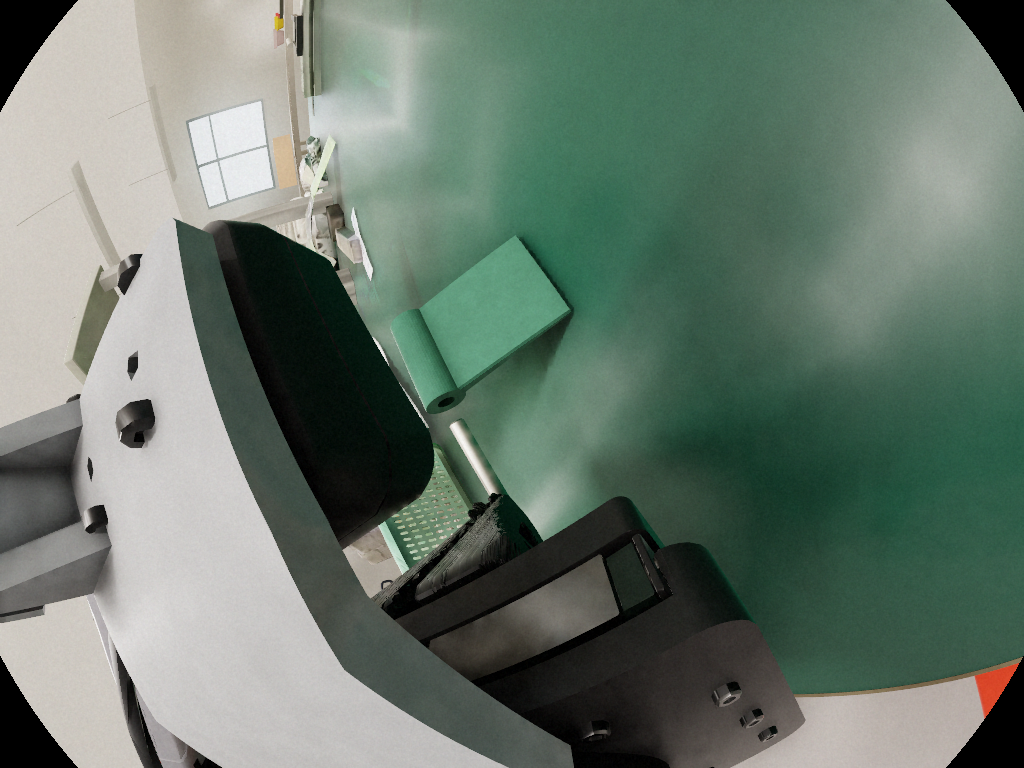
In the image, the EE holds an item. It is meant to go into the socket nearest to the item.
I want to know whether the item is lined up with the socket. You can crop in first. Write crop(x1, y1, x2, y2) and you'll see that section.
crop(410, 380, 520, 490)
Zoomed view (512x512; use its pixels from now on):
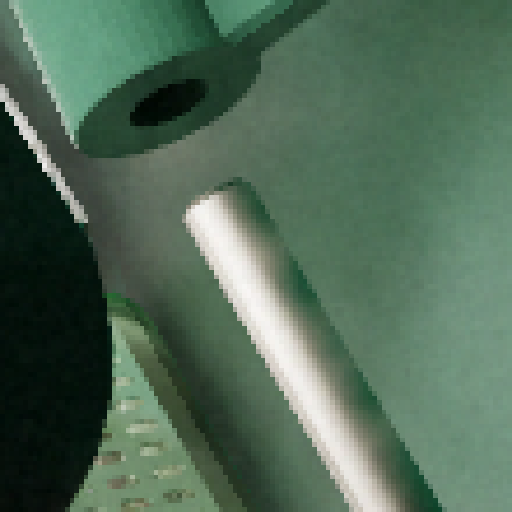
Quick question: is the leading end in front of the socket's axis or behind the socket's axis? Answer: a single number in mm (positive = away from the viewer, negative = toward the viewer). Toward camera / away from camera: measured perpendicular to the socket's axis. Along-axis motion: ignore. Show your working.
Leading end at [213, 194], socket at [168, 103]
Gap along the axis ≈ 6.3 mm
Pushed straight in, it lands at [181, 129]
Its miss has a component of 28.6 px away from the viewer
Scale that way ≈ 4.68 px/mm
Offset = 28.6 / 4.68 = 6.1 mm
Answer: 6.1
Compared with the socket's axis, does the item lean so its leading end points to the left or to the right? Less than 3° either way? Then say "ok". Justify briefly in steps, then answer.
Leading end at [213, 194]
20 mm back along its center line: [337, 408]
If it were straight, that would be at [321, 411]
The difference has a component of 16.0 px to the right
At about 12.67 px/mm, that's 16.0 / 12.67 = 1.3 mm
Its tail end leans asin(1.3 / 20) = 4° that way, so its leading end points to the left
Answer: Left
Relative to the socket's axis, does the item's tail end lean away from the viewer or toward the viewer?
Away
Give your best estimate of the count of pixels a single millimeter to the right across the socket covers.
12.6
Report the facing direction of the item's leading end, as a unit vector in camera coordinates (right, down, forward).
[-0.51, -0.84, 0.16]
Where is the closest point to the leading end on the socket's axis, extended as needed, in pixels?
[201, 170]
